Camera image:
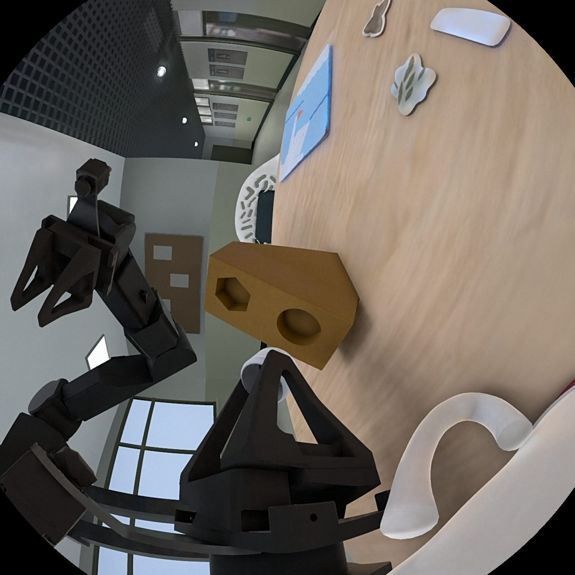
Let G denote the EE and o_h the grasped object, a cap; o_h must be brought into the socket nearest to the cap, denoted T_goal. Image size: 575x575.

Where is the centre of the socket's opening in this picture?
(298, 328)

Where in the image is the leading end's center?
(277, 368)

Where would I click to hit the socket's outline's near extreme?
(306, 311)

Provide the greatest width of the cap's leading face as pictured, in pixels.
47 px

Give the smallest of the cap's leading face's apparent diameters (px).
36 px

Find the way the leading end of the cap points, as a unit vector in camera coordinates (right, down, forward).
[0.42, -0.18, 0.89]

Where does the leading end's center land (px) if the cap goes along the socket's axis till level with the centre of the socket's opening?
(294, 335)

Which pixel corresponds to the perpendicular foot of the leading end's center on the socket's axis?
(281, 361)

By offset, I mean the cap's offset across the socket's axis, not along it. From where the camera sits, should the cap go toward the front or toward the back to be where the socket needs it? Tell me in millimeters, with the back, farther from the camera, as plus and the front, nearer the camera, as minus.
-8 mm

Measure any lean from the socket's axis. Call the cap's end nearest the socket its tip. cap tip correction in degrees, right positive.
-10.8

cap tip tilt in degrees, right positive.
10.8

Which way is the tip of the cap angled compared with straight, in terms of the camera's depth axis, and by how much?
Away from the camera, 13.5°

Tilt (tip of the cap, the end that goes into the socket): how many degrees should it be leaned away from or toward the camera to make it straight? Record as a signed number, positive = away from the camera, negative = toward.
-13.5°
